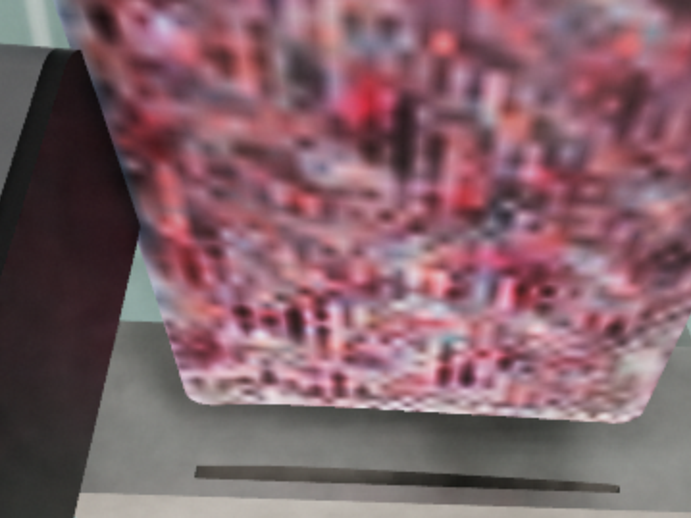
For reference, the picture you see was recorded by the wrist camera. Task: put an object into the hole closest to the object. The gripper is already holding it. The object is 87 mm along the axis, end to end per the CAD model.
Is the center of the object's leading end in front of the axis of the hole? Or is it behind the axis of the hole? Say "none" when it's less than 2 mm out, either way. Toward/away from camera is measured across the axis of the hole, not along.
Behind
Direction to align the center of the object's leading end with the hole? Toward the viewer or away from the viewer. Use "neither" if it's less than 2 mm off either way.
Toward
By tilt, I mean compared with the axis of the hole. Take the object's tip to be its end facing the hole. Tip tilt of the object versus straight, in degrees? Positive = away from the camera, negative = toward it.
+5°
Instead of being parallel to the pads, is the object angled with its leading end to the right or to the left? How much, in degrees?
0°
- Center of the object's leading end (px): [418, 409]
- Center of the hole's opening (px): [411, 478]
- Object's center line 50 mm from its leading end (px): [439, 104]
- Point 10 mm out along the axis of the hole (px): [413, 437]
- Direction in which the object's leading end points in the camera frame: [-0.09, 0.54, 0.84]
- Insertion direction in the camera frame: [-0.09, 0.61, 0.78]
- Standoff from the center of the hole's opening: 12.2 mm
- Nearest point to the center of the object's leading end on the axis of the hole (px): [413, 427]
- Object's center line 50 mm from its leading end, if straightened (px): [436, 67]
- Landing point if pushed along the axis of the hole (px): [415, 461]
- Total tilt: 5°
